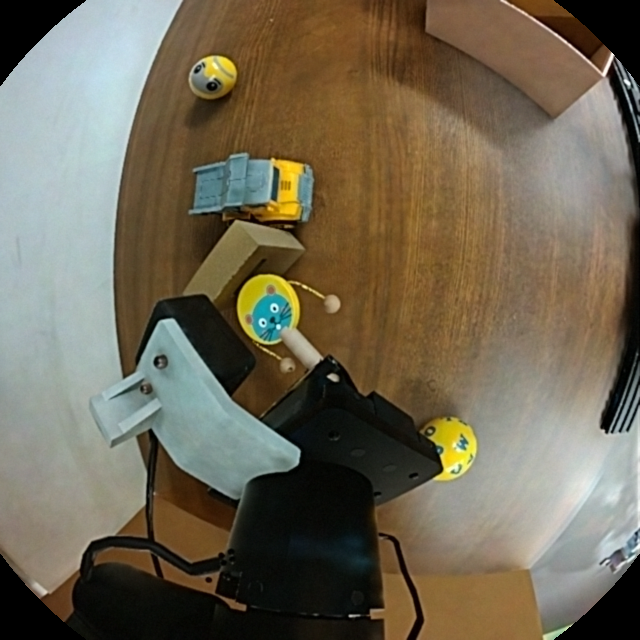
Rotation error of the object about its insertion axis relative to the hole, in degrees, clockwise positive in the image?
-3

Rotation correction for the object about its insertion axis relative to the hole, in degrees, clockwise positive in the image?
+3

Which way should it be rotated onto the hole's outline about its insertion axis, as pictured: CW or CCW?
CW

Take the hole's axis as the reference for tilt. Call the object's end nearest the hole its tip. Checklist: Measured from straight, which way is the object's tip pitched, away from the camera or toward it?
The tip is pitched 8° away from the camera.

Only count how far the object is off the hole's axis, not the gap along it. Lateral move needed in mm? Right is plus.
5 mm
